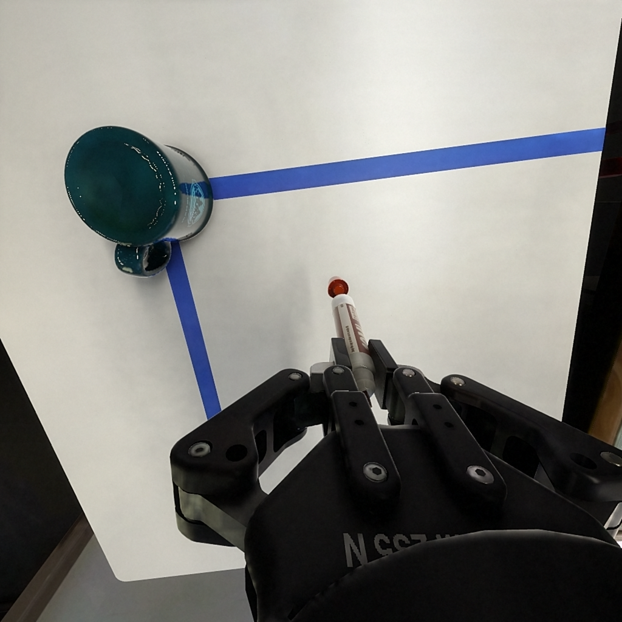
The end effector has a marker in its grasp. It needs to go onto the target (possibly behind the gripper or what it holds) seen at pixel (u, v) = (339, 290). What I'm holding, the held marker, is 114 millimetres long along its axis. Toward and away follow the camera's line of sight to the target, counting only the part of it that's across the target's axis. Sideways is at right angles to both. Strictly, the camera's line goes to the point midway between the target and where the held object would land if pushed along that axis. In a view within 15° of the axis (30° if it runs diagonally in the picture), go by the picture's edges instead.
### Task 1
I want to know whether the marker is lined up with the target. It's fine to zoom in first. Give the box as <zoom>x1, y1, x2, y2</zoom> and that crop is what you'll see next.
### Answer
<zoom>290, 250, 390, 350</zoom>
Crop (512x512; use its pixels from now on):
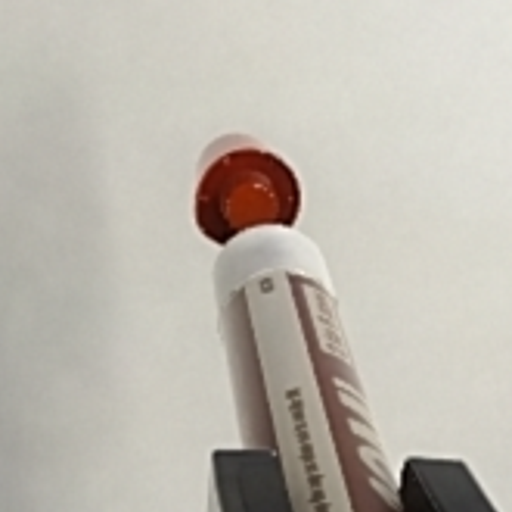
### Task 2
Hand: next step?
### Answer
Swing the marker's tail end 3.8° right and 6.9° to the near side, pivoting on its leading end. Move the marker 2 mm right and 5 mm to the near side. Then push it straight on.
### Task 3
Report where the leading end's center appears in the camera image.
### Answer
(268, 277)
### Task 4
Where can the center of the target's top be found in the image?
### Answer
(252, 208)
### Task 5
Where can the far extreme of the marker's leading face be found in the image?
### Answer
(289, 324)
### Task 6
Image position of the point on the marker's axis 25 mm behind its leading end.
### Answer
(286, 351)
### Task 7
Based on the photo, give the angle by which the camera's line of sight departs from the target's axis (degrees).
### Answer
15.3°
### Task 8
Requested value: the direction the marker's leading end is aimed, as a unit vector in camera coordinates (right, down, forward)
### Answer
[-0.01, -0.43, 0.90]
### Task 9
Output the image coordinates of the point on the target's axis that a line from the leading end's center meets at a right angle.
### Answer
(268, 245)
